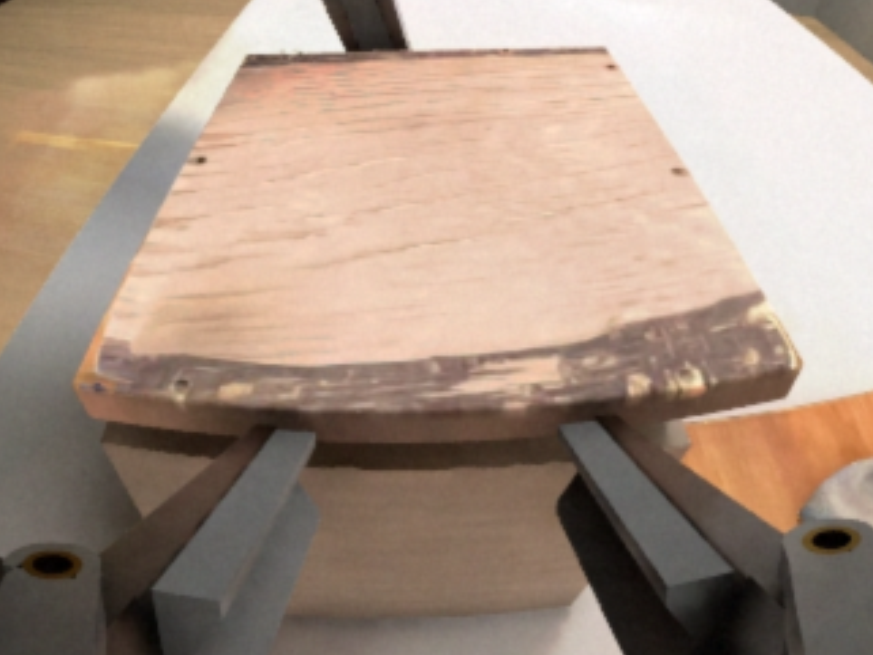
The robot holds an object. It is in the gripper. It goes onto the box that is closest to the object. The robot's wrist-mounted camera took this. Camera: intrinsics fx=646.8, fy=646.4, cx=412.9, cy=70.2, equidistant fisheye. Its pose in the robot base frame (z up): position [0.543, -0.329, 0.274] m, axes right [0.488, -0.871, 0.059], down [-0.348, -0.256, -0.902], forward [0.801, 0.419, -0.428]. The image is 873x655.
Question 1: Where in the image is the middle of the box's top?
[395, 243]

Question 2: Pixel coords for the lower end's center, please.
[432, 197]

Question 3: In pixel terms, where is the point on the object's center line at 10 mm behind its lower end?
[432, 169]

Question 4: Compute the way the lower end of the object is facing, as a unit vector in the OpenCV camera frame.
[0.03, 0.91, 0.41]

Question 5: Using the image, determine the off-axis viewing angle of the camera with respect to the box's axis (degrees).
49.3

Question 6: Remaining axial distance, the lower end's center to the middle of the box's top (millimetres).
26.8 mm

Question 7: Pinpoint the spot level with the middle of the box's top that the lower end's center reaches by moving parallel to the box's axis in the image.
[426, 264]

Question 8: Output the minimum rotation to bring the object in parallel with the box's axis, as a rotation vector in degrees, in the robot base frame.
[5, 2, 0]

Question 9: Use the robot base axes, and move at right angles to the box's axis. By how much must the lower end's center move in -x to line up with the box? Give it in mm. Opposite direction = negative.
-3.6

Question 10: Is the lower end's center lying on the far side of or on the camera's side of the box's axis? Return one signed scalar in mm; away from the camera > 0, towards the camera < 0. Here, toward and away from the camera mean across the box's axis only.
-9.2

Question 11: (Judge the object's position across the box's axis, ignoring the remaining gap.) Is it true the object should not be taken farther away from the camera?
No

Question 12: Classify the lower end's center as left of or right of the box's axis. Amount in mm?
10.3 mm right

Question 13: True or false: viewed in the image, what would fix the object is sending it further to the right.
False

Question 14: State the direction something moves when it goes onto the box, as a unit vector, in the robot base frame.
[0.00, 0.00, -1.00]

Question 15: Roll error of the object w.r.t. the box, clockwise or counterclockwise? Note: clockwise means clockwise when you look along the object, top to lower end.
clockwise

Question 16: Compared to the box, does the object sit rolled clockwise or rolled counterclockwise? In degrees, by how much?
2.3° clockwise

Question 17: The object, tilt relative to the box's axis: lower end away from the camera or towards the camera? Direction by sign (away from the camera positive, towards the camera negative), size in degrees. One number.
-0.7

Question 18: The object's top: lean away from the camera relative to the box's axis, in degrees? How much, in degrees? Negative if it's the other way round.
0.7

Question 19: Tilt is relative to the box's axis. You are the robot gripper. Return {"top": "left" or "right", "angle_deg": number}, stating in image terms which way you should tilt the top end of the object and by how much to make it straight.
{"top": "right", "angle_deg": 4.9}

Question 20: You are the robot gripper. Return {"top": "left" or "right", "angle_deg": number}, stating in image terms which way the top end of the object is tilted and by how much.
{"top": "left", "angle_deg": 4.9}

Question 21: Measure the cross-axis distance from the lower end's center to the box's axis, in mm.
13.8
